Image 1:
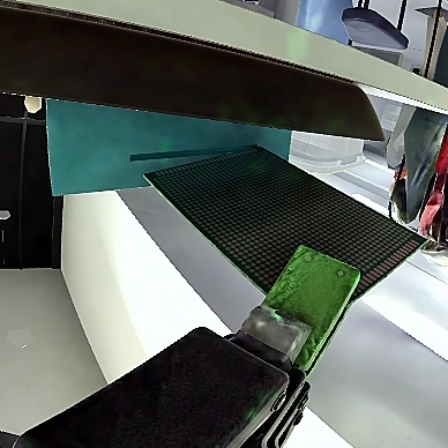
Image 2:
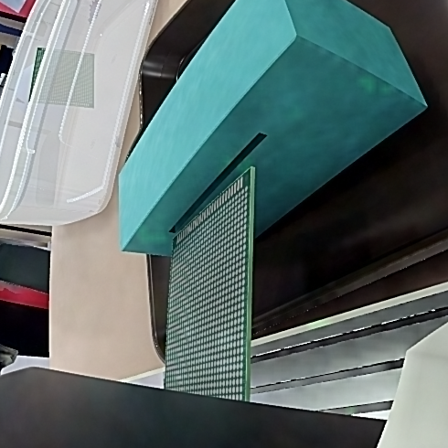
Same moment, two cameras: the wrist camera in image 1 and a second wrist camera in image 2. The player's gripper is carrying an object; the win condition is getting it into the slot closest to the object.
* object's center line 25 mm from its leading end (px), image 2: [203, 261]
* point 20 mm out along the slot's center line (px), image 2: [215, 228]
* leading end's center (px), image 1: [206, 160]

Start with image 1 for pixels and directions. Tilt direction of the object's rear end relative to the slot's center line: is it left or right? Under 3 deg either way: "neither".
right

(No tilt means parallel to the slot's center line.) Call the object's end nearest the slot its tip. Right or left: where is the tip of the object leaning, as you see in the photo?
left
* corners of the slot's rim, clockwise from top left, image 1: [129, 154], [257, 144], [257, 150], [130, 161]
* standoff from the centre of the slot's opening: 9.0 mm
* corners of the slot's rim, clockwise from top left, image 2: [259, 132], [267, 135], [175, 233], [168, 232]

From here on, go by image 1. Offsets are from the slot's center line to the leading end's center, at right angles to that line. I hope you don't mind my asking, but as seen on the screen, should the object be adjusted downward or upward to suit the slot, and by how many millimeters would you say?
Upward, 2.0 mm
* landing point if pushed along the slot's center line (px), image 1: [200, 155]

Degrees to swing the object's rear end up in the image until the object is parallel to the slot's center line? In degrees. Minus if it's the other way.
7

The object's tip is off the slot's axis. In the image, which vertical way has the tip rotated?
Up
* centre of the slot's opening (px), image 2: [210, 189]
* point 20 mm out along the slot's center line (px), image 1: [212, 163]
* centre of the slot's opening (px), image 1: [198, 152]
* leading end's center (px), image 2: [207, 207]

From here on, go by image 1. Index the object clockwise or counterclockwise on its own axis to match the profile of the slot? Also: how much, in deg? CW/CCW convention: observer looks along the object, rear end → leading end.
clockwise, 4 deg

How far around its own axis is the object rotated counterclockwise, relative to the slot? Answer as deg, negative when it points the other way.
4

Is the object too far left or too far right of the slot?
right

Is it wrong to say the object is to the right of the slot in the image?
No
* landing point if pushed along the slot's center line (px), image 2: [205, 190]

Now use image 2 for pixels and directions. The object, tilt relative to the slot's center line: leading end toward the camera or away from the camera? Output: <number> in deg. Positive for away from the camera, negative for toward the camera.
-4

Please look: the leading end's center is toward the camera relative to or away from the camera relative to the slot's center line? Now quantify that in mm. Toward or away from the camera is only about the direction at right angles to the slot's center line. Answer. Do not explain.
away, 0.5 mm

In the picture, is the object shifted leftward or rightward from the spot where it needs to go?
It's shifted leftward.

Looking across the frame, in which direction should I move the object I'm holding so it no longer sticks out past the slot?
To the right.
